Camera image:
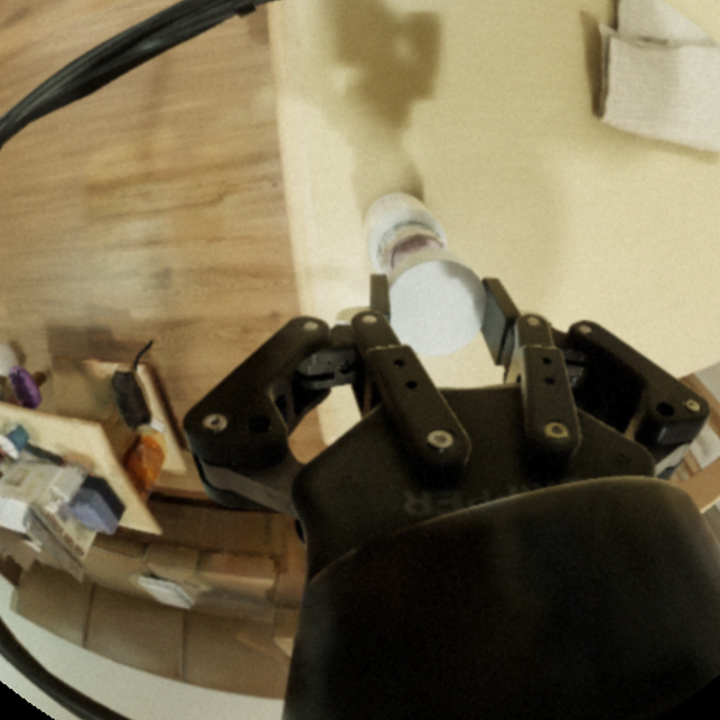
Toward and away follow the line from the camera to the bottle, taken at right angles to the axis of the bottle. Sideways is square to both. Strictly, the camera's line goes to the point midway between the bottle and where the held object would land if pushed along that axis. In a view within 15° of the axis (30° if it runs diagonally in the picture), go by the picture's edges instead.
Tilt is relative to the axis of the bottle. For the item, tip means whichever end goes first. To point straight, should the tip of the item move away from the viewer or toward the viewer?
toward

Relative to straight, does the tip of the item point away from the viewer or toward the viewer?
away

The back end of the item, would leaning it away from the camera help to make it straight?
Yes
